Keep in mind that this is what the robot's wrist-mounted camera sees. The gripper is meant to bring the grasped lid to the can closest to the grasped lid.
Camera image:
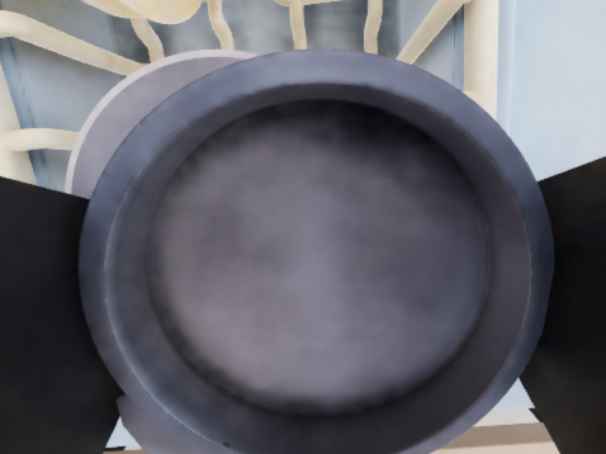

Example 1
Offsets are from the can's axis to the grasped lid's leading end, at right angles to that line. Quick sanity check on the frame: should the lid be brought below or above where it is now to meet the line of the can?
Above

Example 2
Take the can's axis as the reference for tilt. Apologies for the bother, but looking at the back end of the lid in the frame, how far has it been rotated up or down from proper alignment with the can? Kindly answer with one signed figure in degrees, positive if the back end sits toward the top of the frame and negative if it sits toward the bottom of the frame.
-5°

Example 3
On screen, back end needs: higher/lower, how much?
Higher, 5°

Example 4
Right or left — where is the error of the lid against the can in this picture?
Right

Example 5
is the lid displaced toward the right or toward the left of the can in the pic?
toward the right

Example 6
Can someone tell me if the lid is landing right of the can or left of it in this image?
It's landing right of it.
